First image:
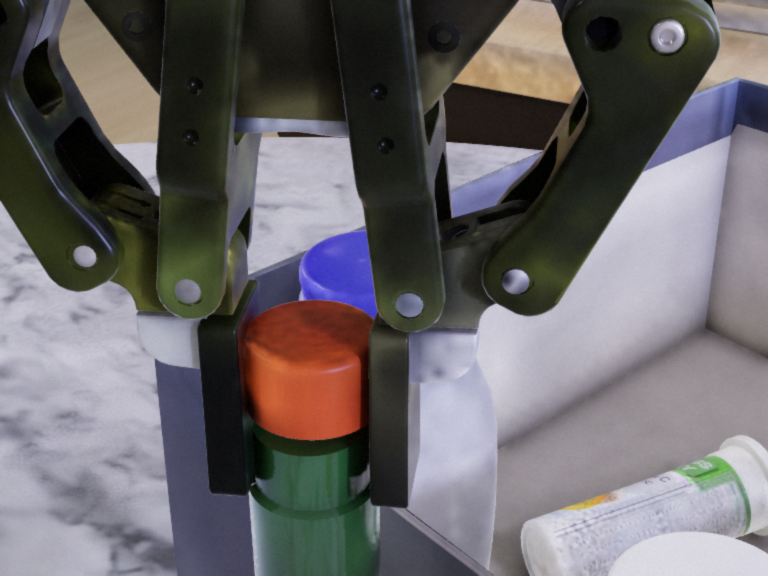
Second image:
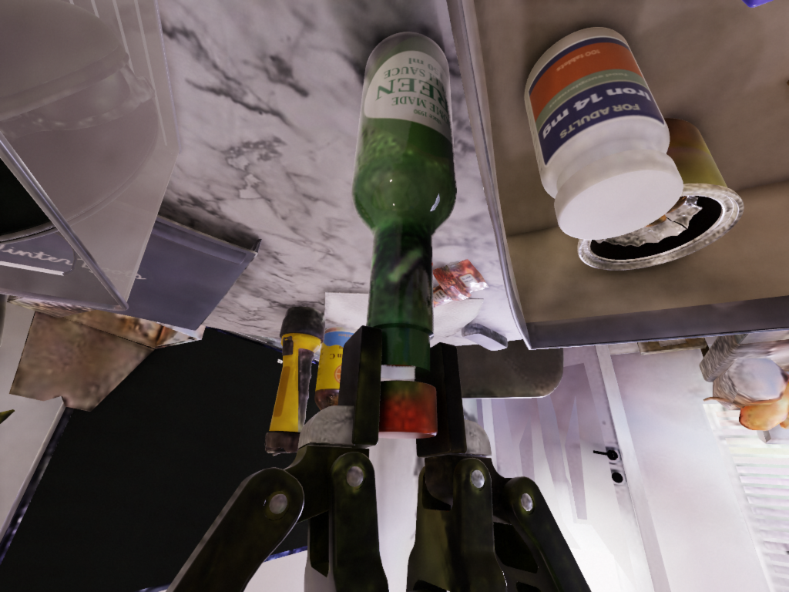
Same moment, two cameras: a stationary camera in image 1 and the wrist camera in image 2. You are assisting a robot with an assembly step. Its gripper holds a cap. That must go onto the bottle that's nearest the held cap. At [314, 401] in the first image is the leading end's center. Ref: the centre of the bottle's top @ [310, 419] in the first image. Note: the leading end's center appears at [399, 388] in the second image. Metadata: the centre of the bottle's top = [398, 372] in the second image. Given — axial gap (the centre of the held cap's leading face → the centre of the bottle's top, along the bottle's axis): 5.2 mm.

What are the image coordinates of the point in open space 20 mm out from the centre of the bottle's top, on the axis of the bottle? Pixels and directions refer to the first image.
[307, 331]
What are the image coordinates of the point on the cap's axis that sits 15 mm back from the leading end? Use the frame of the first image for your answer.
[312, 332]
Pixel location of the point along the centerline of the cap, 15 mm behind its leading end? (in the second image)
[398, 434]
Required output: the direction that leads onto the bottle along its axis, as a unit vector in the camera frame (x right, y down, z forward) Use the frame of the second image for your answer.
[0.04, -0.90, 0.44]
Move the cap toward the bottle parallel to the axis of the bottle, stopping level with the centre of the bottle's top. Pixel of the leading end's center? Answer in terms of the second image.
[399, 373]
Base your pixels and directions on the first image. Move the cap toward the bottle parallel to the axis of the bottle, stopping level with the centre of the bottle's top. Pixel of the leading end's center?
[315, 424]
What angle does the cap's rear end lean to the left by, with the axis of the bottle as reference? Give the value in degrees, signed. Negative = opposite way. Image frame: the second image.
-1
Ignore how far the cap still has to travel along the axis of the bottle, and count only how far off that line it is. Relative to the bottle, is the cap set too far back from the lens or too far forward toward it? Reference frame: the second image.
Too far back from the lens, 1.6 mm.
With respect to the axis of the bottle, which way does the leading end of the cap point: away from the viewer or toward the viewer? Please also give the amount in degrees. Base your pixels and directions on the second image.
Away, 2°
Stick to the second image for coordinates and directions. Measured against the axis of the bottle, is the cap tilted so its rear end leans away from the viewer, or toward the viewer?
Toward
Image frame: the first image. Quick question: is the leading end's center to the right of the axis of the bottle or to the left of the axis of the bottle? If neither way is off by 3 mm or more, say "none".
none
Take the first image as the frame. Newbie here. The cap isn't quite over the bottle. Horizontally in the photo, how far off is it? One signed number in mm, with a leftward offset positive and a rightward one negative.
-0.8 mm
